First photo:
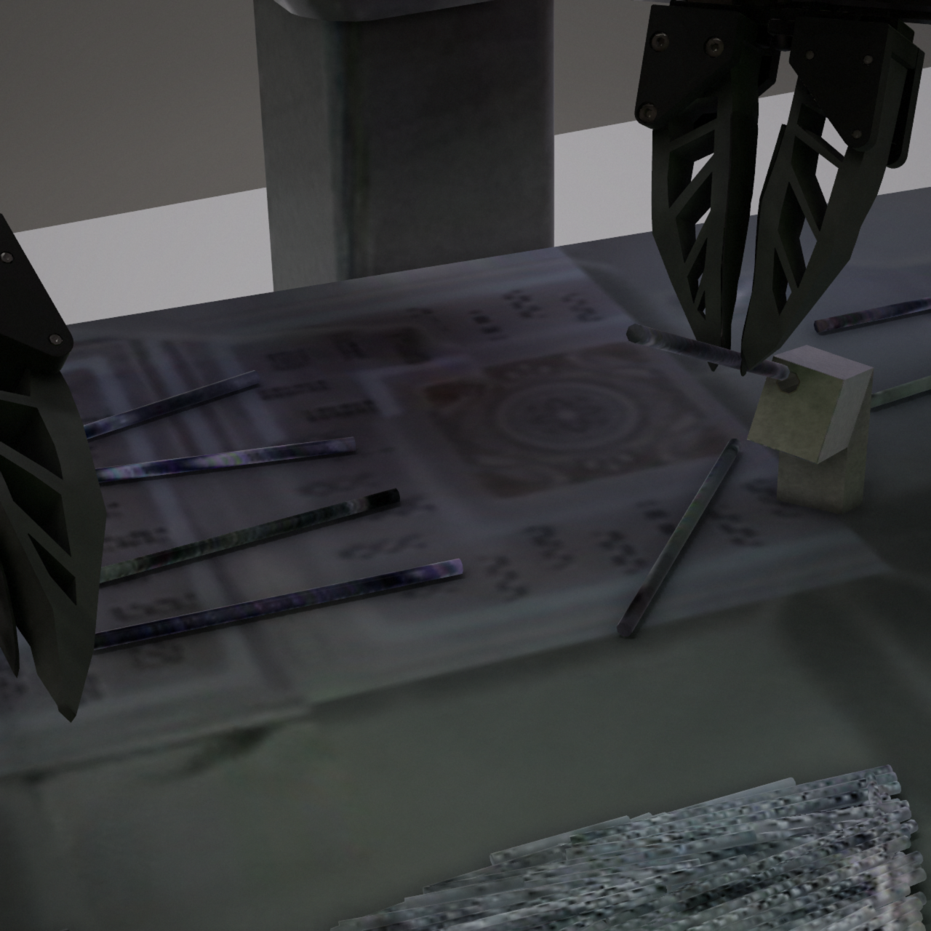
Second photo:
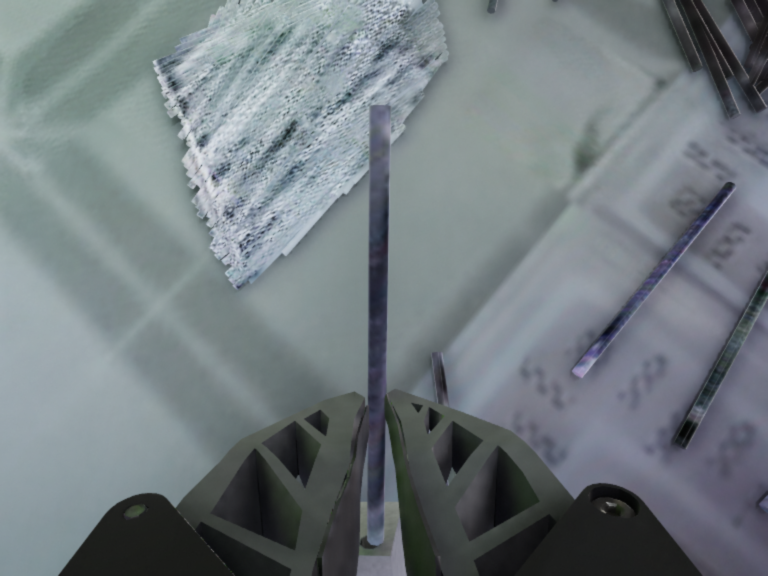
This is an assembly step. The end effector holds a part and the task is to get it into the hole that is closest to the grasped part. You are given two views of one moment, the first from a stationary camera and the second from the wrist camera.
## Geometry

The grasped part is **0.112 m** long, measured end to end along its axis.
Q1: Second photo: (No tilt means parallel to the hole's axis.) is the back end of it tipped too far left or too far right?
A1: right
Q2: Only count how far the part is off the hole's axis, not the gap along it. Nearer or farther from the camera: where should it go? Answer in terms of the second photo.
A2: farther
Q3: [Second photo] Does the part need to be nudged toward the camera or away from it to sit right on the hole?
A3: Away from it
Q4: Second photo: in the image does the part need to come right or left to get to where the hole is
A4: left
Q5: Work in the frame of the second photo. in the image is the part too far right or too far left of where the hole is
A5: too far right
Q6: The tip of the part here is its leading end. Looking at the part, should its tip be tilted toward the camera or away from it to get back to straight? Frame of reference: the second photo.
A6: toward
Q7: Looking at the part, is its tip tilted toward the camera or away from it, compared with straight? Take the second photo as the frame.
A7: away
